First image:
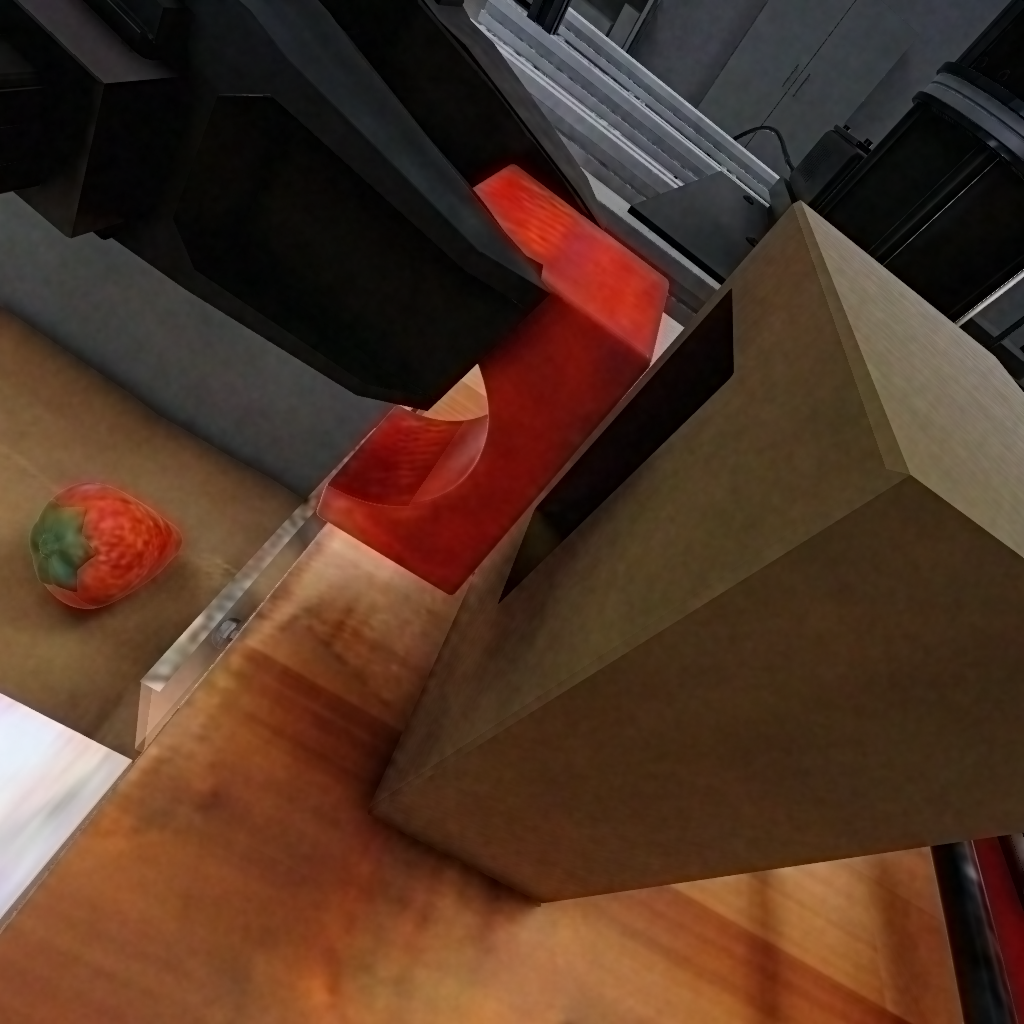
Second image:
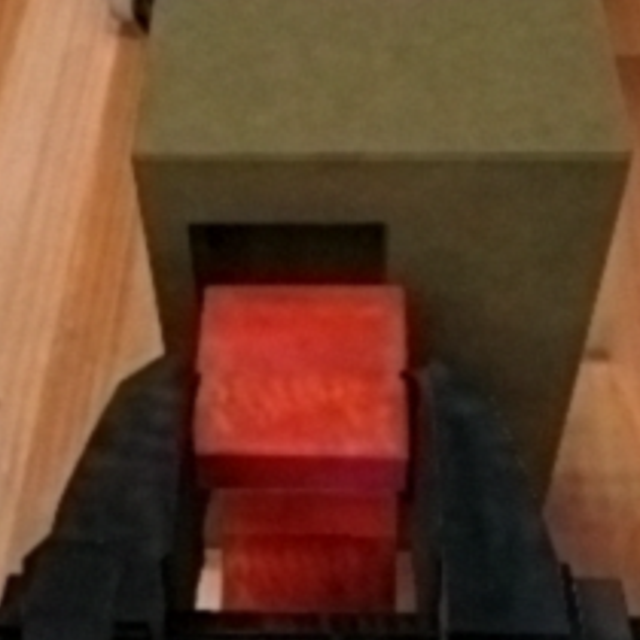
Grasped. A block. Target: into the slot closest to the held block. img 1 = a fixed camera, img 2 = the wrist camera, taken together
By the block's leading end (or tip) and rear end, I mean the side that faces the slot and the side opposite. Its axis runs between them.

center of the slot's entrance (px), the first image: (601, 463)
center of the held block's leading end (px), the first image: (550, 457)
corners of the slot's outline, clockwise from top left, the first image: (732, 286), (733, 374), (497, 605), (534, 508)
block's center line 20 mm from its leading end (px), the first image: (451, 392)
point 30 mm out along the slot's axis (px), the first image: (455, 366)
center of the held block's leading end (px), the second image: (309, 405)
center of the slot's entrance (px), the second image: (293, 354)
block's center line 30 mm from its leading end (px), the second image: (303, 569)
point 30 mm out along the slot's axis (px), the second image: (288, 510)
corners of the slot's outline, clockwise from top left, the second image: (186, 223), (389, 222), (377, 458), (217, 457)
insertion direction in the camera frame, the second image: [0.03, -0.78, 0.62]
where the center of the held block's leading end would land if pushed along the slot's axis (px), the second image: (310, 365)
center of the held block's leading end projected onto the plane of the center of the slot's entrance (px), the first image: (589, 482)

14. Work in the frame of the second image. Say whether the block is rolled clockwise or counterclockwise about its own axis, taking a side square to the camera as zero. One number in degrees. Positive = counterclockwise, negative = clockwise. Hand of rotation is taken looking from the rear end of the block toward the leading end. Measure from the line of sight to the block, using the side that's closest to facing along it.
2

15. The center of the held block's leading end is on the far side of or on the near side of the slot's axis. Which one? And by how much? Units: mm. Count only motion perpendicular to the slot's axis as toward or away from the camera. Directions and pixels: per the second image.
far side, 2.8 mm

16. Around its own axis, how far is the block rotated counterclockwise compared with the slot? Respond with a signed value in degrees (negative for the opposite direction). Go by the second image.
0

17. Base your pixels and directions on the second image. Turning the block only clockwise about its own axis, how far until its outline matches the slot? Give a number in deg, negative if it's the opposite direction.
0

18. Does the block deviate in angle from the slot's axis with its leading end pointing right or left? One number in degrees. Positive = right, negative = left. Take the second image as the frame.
1

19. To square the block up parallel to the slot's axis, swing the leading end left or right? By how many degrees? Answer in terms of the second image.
left, 1 degree
